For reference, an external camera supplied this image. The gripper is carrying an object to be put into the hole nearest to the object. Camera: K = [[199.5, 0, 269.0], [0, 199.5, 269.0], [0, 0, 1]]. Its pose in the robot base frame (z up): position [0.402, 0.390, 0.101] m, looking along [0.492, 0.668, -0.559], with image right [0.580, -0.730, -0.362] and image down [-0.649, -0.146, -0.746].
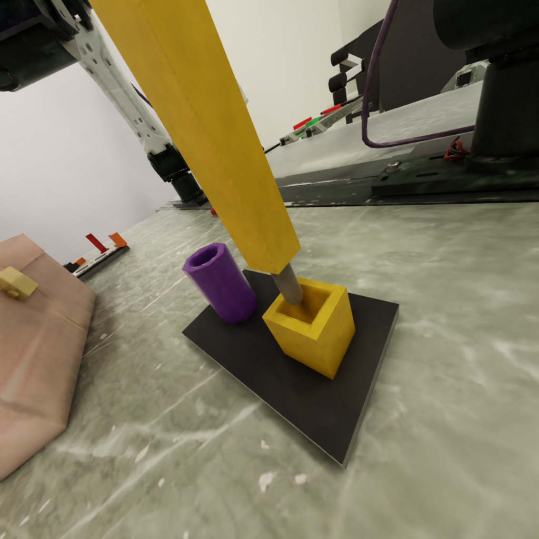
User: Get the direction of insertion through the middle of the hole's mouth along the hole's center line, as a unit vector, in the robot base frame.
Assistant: [0.00, 0.00, -1.00]
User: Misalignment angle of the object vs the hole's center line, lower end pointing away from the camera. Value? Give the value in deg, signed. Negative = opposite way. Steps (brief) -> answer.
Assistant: If it were straight, the object would be seen about 45° from end-on
It's seen about 46° from end-on
Its rear end leans 46 - 45 = 1° away from the camera, so its lower end points toward the camera
So: -1
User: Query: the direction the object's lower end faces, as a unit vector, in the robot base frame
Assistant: [0.01, -0.04, -1.00]
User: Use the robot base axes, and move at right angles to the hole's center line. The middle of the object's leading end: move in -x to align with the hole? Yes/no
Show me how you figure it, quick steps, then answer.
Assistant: Move right ≈ 2.3 mm, along [0.75, -0.66, 0.00]
Move away from the camera ≈ -1.2 mm, along [0.66, 0.75, 0.00]
x: 2.3 × 0.75 + -1.2 × 0.66 = 0.9 mm
So: No
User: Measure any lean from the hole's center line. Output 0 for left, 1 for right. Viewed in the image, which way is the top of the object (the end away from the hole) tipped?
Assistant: 0
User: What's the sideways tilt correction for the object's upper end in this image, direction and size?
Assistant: Right, 2°
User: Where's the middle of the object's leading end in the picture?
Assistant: (295, 300)
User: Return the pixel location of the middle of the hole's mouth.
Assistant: (302, 302)
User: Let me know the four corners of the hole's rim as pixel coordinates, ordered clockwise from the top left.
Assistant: (296, 283), (331, 292), (310, 325), (275, 311)
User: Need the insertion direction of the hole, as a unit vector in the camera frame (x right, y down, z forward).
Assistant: [0.36, 0.75, 0.56]
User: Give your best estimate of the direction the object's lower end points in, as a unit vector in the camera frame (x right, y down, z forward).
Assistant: [0.40, 0.74, 0.54]
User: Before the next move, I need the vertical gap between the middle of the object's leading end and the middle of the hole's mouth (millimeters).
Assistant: 1.2 mm
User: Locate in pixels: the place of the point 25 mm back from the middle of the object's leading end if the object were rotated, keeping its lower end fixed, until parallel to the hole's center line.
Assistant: (274, 251)
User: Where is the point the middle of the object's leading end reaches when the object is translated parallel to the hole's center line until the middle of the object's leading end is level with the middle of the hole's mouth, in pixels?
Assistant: (296, 302)
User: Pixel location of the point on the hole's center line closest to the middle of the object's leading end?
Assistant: (301, 300)
